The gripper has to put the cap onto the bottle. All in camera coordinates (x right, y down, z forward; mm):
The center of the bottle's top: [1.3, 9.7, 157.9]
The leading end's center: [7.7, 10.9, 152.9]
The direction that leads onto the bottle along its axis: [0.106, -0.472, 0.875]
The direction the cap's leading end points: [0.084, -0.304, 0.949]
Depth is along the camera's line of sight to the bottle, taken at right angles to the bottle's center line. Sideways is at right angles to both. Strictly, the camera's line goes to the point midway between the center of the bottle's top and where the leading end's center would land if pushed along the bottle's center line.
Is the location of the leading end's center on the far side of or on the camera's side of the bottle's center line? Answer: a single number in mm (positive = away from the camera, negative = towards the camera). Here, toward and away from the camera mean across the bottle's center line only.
-2.1

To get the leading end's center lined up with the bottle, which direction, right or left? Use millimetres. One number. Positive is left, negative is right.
6.7

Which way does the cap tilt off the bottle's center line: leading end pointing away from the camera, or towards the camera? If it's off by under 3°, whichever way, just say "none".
away
